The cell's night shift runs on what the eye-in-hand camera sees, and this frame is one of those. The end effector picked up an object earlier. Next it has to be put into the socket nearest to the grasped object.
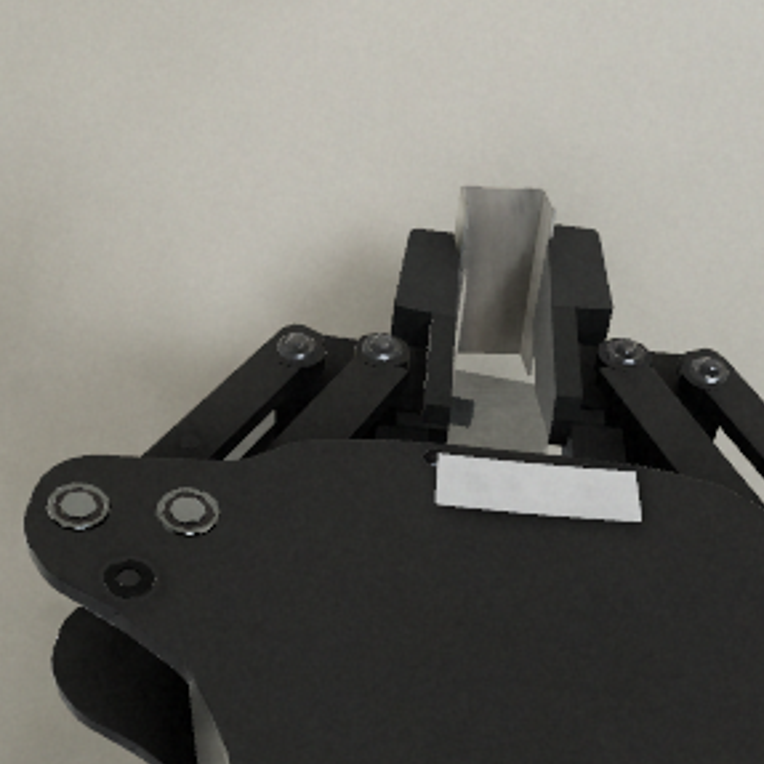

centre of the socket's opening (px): [429, 406]
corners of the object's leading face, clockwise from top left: [440, 351], [522, 352], [531, 376], [446, 376]

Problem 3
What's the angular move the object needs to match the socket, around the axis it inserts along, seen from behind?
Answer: 19 degrees clockwise
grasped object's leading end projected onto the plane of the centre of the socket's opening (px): [478, 416]
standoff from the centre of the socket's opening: 9.7 mm

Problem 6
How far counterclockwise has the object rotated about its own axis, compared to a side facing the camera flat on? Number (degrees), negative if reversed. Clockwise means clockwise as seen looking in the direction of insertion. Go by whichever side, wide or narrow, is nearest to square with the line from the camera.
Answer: +14

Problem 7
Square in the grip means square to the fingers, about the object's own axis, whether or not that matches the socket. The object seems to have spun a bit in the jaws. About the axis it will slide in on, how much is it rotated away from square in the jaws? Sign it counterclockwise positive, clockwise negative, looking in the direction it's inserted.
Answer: 11°

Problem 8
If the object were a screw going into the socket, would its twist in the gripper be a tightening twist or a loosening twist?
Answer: It would be a loosening twist of 11 degrees.
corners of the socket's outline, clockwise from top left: [391, 384], [476, 401], [469, 427], [381, 410]
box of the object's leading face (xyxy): [440, 351, 531, 376]

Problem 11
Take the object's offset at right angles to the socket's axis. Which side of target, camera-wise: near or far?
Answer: Near.

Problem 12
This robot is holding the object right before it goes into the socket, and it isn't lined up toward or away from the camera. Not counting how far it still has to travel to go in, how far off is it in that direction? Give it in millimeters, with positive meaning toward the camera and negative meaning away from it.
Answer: +1.2 mm
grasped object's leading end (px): [485, 364]
